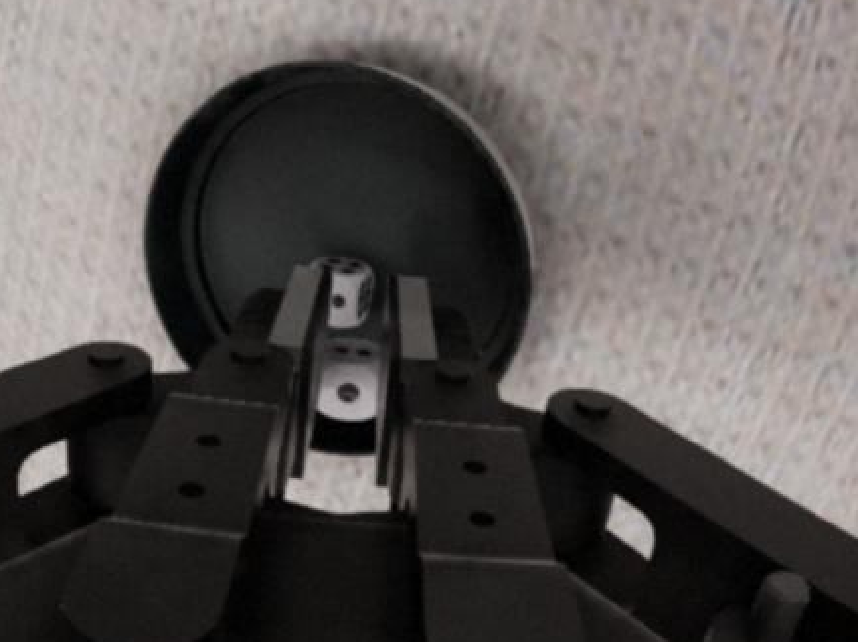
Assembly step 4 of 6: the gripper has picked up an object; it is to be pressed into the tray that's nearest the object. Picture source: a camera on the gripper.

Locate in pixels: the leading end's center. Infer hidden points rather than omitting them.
(351, 364)

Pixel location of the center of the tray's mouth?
(322, 270)

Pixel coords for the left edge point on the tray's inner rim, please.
(147, 252)

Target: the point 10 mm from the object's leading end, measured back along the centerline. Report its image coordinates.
(348, 389)

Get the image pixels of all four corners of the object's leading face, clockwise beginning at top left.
(324, 334), (384, 341), (377, 393), (319, 387)

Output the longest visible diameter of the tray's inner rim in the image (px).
399 px

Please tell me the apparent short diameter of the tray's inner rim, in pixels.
358 px

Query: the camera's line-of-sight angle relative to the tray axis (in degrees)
26°

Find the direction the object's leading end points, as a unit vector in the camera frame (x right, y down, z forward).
[0.04, -0.28, 0.96]

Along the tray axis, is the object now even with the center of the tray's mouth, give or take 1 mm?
no

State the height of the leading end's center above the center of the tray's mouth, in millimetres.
5.7 mm

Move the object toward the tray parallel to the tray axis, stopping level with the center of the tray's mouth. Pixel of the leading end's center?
(360, 353)

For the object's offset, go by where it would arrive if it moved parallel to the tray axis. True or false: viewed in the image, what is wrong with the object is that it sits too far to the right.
True

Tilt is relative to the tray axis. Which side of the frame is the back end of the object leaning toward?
Right

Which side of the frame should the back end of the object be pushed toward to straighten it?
Left

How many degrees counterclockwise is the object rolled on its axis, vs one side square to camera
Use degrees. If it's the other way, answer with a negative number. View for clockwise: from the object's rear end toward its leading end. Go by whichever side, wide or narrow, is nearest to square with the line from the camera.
0

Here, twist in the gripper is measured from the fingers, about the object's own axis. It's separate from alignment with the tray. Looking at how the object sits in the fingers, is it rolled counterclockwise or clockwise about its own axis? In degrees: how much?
0°

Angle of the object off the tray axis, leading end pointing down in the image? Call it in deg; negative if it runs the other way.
-4

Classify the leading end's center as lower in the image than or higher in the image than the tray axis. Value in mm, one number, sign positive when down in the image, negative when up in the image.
16.4

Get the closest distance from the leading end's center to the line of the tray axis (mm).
18.2 mm
